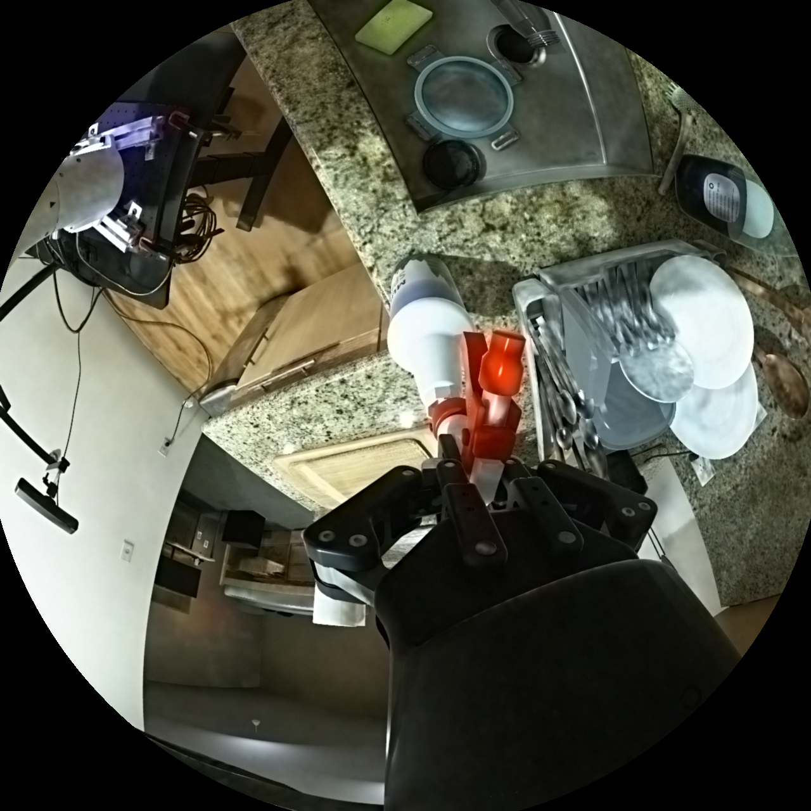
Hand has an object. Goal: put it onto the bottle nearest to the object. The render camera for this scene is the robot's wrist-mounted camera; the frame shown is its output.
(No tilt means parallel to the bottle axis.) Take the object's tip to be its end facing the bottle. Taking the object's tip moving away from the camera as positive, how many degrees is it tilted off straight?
20°
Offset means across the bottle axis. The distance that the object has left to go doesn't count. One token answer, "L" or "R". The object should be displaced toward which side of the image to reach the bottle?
L
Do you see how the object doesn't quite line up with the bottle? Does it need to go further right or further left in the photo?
It needs to go further left.
